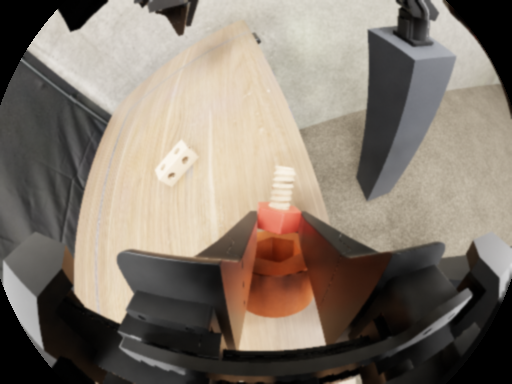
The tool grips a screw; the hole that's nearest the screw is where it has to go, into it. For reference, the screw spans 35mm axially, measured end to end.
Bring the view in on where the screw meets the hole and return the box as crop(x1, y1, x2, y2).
crop(190, 130, 330, 270)
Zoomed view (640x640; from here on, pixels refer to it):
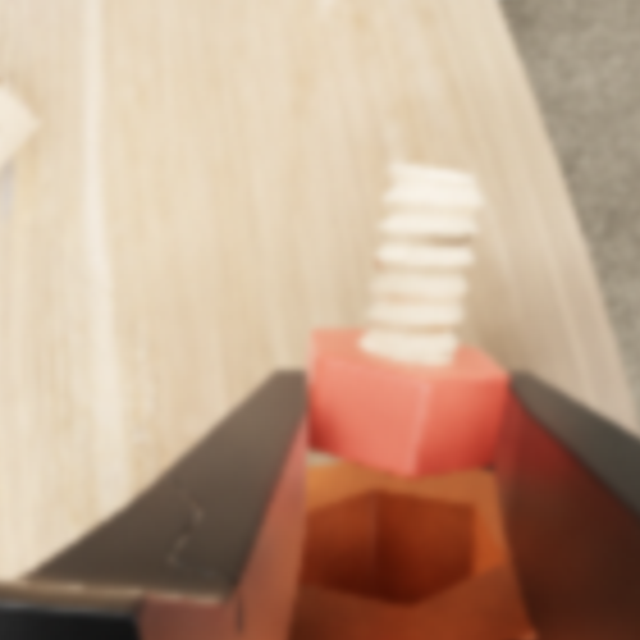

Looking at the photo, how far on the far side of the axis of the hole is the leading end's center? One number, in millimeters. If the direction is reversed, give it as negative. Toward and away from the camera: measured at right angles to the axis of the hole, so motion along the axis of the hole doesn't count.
0

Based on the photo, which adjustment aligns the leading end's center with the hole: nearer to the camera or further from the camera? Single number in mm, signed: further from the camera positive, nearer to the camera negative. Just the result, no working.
0
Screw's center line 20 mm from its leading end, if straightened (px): [390, 289]
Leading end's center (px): [391, 440]
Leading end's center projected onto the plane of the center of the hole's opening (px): [390, 539]

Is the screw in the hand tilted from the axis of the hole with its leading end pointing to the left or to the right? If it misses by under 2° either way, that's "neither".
Left
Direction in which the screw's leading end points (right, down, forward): [-0.14, 0.98, 0.16]
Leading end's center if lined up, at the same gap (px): [389, 441]
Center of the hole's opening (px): [389, 540]
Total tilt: 10°
